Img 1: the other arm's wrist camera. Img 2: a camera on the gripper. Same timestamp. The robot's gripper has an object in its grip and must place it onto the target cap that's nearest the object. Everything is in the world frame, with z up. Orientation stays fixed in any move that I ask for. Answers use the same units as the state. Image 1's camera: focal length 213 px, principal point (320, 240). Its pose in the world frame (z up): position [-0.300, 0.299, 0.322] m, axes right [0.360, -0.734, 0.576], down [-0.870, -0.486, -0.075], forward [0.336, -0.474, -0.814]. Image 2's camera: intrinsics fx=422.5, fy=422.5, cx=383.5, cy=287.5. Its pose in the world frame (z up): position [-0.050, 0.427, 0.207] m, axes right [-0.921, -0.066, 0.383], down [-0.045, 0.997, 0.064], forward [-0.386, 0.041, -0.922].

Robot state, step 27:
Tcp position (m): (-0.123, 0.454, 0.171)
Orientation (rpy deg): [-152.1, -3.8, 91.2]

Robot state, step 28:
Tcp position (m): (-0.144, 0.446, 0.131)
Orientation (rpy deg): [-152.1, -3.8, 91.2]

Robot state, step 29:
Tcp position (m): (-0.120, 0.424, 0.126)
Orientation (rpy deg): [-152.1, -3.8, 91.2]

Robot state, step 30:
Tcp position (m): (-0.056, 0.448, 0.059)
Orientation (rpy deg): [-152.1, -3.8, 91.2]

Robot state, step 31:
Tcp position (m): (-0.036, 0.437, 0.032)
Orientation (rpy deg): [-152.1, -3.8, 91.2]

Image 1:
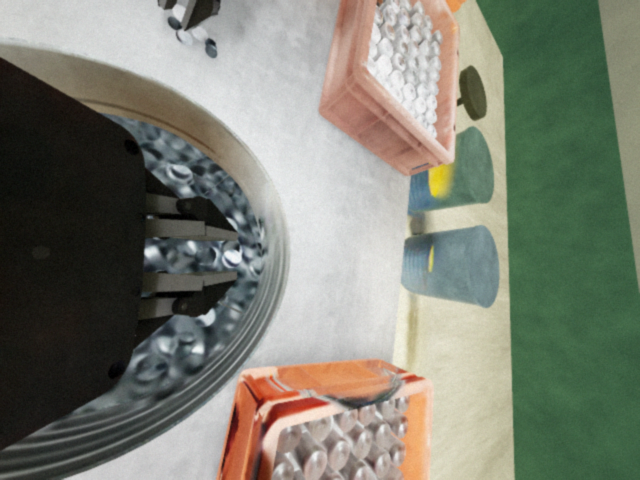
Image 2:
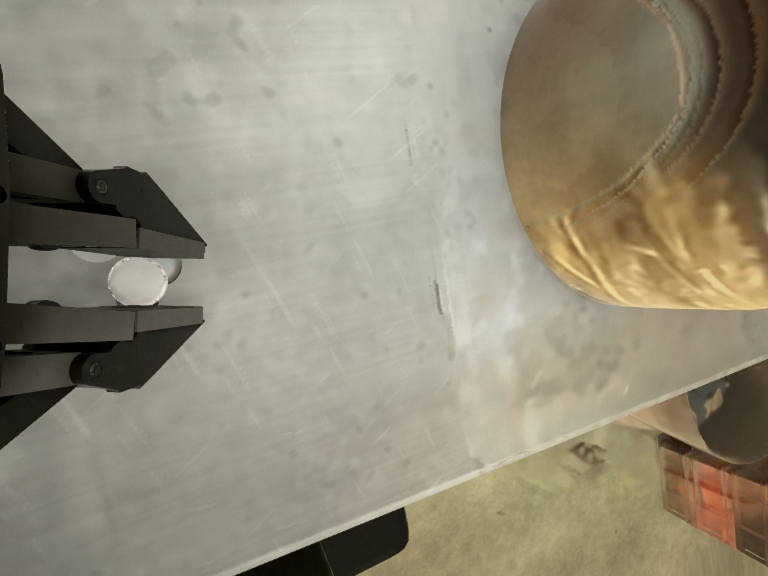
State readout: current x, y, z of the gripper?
(-0.036, 0.437, 0.032)
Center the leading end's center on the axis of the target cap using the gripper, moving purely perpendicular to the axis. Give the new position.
(-0.039, 0.431, 0.032)
